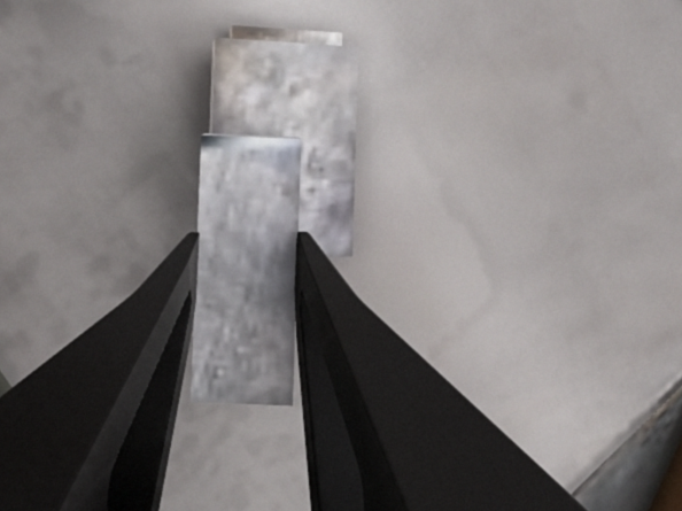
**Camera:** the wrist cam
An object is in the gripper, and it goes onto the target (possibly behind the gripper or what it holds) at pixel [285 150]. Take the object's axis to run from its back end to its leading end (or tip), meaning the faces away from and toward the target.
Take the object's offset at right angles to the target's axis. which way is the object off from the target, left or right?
left
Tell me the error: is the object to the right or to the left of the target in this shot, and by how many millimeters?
To the left, 15.0 millimeters
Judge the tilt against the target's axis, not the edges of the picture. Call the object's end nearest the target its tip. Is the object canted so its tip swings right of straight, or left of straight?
Right
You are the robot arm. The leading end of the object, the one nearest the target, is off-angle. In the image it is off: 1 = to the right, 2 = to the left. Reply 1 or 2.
1
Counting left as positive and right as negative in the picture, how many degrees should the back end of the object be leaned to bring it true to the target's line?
-11°
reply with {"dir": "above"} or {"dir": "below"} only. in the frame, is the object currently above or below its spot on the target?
{"dir": "below"}
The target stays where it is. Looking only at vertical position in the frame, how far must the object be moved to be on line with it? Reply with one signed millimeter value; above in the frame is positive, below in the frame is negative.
+30.9 mm
